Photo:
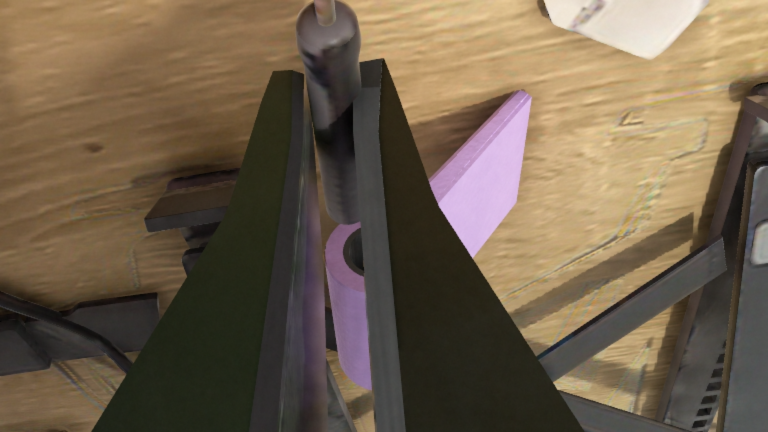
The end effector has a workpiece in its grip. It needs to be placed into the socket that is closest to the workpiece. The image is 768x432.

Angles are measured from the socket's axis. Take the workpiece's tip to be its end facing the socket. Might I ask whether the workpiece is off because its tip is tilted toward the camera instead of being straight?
No

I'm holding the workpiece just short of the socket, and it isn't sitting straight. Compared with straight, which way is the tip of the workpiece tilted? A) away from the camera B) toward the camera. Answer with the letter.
A
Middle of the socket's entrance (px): x=377, y=250
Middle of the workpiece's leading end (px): x=348, y=206
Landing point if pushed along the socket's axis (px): x=353, y=265
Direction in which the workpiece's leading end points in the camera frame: [0.00, 0.37, 0.93]

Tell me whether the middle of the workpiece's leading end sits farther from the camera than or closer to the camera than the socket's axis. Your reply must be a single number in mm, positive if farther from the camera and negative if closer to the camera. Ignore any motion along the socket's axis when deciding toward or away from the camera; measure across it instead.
-3

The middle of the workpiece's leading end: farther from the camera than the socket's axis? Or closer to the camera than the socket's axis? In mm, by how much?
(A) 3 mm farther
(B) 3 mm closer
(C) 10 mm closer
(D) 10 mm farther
B

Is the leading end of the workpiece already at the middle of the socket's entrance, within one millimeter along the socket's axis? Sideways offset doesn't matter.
No
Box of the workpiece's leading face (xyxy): [326, 186, 370, 227]
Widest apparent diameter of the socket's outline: 58 px
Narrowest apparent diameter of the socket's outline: 45 px
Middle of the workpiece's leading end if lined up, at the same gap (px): x=374, y=191
